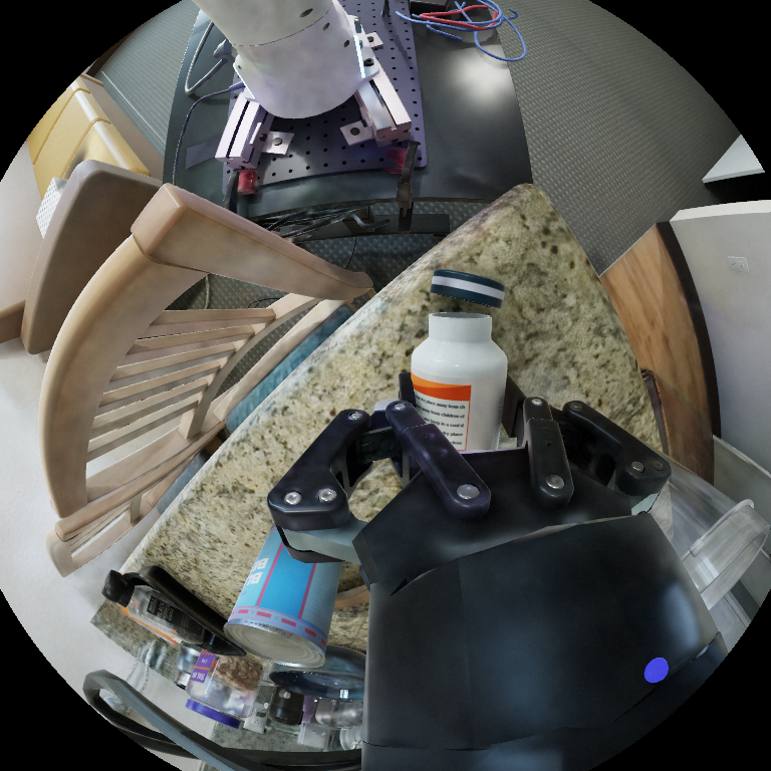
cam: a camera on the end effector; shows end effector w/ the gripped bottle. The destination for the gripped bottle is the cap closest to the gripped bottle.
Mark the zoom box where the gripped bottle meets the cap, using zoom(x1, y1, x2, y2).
zoom(350, 220, 600, 470)
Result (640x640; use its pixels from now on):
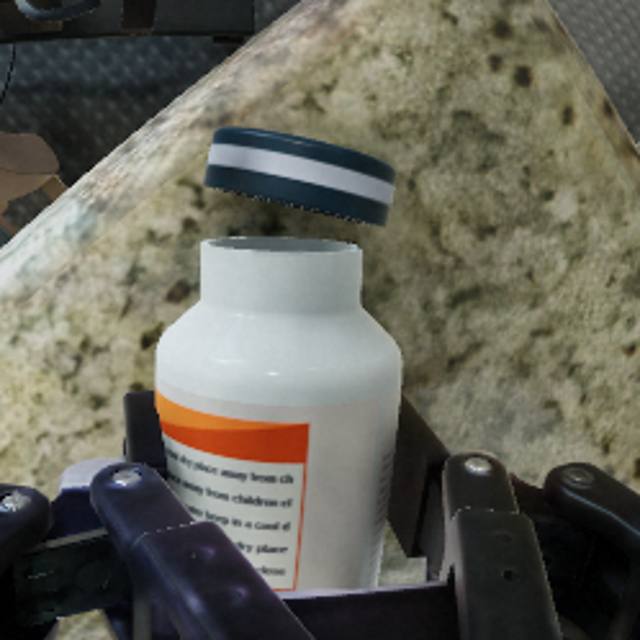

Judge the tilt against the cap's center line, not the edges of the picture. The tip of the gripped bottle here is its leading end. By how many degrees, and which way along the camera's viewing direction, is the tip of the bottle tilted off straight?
3° toward the camera

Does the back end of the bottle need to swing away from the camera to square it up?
No

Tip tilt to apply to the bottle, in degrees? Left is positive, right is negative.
-11°

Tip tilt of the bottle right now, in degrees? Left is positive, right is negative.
+11°
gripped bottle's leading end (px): (281, 244)
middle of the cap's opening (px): (294, 206)
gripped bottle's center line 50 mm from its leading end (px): (273, 482)
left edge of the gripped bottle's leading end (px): (201, 242)
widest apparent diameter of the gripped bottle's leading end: 161 px
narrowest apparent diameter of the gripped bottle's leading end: 16 px
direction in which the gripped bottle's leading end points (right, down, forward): [-0.03, -0.95, -0.32]
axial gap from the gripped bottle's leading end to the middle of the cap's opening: 8.0 mm
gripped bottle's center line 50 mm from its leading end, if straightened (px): (226, 480)
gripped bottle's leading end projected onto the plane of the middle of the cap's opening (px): (290, 204)
